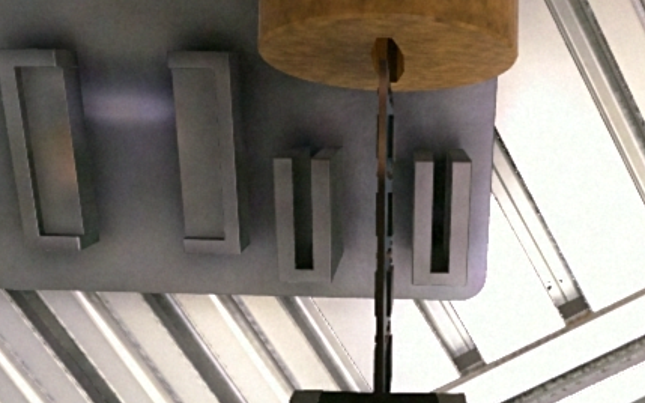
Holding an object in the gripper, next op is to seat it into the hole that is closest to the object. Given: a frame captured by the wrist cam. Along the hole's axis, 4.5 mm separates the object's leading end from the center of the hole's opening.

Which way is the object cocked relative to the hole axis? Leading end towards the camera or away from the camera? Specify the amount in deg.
away, 1°

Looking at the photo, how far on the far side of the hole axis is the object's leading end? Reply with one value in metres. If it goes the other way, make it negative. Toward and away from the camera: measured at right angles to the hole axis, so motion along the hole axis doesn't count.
-0.0027
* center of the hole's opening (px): [388, 63]
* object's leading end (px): [387, 81]
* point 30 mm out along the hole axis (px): [384, 205]
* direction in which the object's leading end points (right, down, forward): [0.01, -1.00, 0.05]
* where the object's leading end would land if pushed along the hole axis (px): [387, 60]
